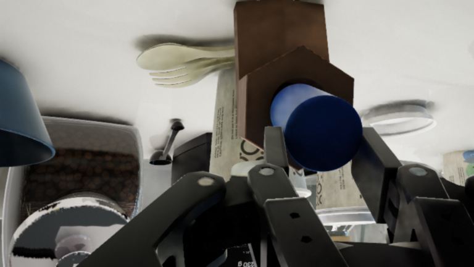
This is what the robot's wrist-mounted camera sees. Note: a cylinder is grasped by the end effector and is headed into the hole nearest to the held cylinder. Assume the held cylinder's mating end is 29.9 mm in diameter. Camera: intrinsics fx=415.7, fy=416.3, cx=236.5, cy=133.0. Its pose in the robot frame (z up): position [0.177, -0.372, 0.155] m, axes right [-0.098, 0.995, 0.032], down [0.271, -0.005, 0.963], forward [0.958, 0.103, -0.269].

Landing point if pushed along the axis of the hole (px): (296, 112)
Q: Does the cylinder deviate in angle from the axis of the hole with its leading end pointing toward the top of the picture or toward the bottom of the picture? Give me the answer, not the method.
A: Up
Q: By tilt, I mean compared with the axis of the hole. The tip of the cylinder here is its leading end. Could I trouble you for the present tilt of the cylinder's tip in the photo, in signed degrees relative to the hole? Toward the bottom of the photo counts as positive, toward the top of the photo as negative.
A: -9°
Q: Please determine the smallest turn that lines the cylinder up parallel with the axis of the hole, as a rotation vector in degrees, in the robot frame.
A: [-2, -9, -5]
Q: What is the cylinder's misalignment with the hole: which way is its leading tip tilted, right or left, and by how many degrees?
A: Right, 5 degrees
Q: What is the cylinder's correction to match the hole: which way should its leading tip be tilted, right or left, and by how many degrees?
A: Left, 5 degrees
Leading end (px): (298, 112)
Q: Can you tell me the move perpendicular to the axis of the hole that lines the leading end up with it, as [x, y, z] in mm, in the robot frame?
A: [-0.7, 2.3, -2.2]
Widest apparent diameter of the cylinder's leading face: 58 px
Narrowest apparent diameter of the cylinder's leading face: 56 px
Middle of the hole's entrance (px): (300, 108)
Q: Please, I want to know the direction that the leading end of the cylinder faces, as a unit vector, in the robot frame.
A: [0.89, 0.09, -0.45]
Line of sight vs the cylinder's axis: 12°
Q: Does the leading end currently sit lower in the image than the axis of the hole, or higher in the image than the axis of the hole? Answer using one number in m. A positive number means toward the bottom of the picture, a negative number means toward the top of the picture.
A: 0.002
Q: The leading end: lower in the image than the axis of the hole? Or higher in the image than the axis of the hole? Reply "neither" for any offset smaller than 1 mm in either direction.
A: Lower
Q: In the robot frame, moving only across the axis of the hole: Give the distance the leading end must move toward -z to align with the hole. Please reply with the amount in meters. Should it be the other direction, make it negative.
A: 0.002
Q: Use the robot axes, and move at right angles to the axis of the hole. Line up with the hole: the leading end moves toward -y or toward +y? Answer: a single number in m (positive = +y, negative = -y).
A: 0.002
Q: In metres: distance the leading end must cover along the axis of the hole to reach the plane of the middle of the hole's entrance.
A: Hard to tell from nearly end-on: probably 0.003 to 0.026 m. A look from the side would settle it.
